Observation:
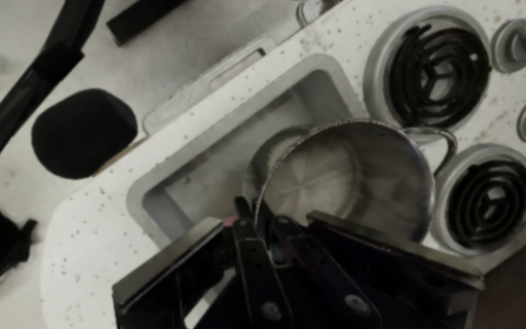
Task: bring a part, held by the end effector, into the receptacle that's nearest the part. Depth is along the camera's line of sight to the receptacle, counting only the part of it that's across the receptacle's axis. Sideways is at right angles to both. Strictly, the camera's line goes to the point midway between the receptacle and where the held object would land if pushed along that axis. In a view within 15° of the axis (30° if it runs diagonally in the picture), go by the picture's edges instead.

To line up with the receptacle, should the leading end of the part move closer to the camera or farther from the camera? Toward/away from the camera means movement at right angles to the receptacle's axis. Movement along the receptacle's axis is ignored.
closer

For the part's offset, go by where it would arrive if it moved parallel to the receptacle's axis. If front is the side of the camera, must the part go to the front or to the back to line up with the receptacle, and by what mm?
To the front, 4.9 mm.
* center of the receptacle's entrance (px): [271, 193]
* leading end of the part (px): [300, 185]
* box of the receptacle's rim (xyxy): [134, 63, 391, 307]
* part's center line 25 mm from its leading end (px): [316, 195]
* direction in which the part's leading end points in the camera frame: [-0.11, -0.17, 0.98]
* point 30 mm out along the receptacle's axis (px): [284, 205]
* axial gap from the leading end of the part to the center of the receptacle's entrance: 22.5 mm
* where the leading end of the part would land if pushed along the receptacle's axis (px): [289, 178]
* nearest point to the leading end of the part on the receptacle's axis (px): [280, 202]
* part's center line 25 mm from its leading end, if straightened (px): [316, 195]
